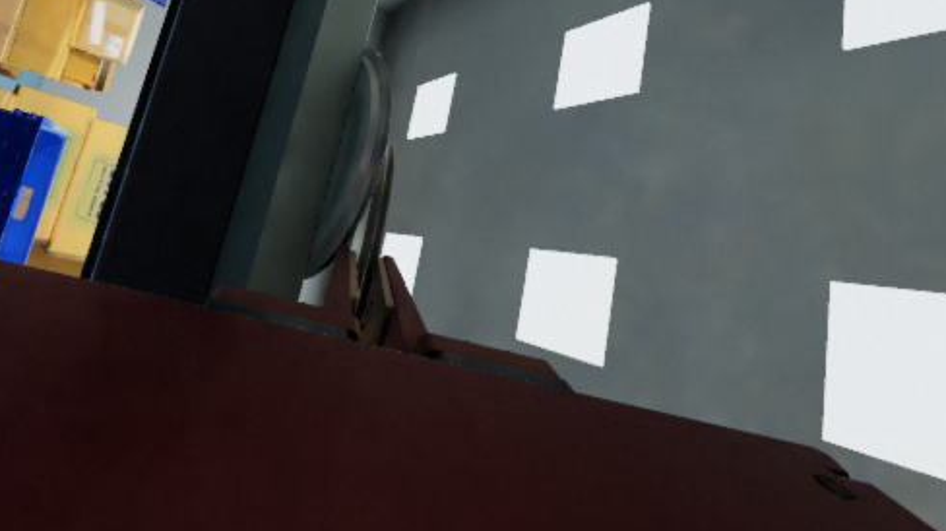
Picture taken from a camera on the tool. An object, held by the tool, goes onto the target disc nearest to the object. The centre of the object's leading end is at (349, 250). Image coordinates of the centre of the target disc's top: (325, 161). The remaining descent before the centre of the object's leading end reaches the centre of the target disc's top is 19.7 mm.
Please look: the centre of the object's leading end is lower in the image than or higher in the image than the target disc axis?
Lower
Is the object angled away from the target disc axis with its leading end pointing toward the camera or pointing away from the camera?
Away
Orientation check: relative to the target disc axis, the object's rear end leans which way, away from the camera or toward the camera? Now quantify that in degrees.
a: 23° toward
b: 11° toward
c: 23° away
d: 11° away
a
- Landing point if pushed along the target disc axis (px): (305, 240)
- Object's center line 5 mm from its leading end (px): (361, 253)
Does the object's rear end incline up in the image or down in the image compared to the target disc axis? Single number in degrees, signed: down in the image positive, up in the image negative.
-2
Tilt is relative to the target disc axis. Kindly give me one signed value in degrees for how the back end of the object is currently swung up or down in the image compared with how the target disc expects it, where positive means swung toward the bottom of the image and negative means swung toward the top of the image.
-2°
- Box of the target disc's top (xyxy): [276, 49, 393, 278]
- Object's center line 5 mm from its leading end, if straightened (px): (359, 253)
